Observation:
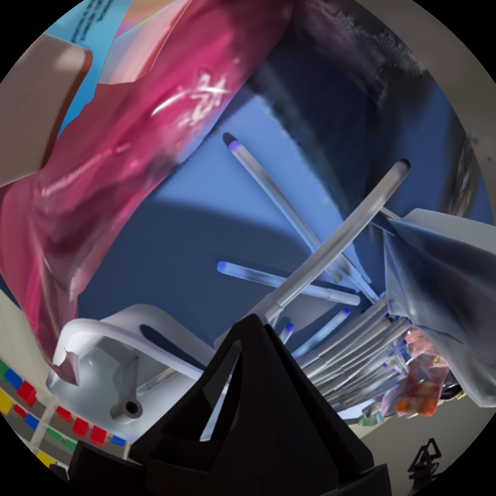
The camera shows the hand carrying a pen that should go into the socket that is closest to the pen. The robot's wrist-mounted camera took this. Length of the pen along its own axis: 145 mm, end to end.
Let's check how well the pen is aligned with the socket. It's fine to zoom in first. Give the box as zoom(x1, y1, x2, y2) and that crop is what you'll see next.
zoom(70, 230, 300, 460)
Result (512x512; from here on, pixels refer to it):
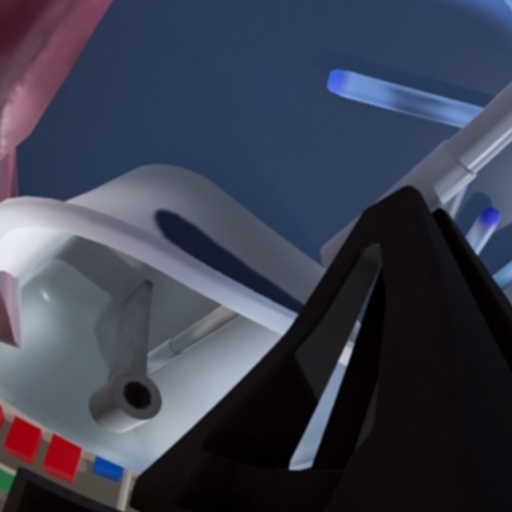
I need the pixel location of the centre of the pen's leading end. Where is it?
(332, 264)
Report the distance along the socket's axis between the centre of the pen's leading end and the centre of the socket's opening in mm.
129 mm
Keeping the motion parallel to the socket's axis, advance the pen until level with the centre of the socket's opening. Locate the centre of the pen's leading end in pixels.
(129, 400)
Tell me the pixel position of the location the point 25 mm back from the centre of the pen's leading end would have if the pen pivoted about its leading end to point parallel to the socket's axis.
(405, 206)
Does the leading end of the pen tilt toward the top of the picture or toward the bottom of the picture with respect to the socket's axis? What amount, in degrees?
0 deg
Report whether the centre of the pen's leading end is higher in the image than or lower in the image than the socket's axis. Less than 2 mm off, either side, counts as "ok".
lower
